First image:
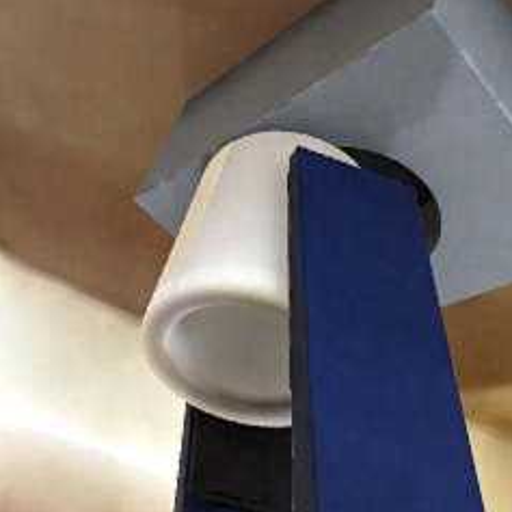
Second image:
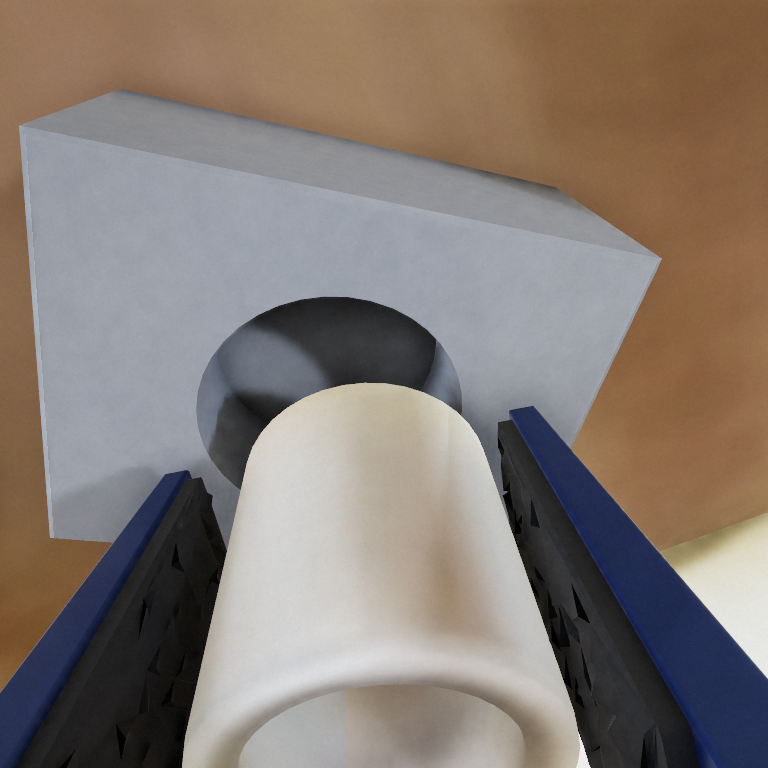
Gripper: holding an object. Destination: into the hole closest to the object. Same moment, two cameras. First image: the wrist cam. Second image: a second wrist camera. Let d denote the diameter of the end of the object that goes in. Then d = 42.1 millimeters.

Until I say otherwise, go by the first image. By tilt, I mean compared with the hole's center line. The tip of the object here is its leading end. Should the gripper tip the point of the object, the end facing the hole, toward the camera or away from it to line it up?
Toward the camera

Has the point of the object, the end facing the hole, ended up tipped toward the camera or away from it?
Away from it

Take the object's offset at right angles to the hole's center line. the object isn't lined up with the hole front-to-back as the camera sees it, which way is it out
forward, toward the camera

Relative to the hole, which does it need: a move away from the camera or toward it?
away

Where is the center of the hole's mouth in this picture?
[346, 221]

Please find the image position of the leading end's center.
[287, 204]

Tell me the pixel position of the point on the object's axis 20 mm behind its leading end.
[271, 263]

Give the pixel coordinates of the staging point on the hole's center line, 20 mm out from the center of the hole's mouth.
[332, 282]

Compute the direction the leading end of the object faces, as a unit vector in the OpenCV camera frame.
[0.22, -0.70, 0.69]

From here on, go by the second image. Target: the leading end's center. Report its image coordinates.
[367, 483]

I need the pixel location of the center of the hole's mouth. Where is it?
[332, 418]

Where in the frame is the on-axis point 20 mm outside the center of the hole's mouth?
[337, 503]

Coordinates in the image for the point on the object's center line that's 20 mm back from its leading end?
[372, 573]

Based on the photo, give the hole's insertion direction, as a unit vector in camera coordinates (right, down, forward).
[-0.11, -0.52, 0.85]

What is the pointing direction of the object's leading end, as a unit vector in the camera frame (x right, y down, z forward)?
[-0.06, -0.51, 0.86]

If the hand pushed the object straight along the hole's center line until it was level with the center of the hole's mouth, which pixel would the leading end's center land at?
[366, 479]

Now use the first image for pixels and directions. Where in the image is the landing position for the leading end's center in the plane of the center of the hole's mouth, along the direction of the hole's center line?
[288, 202]
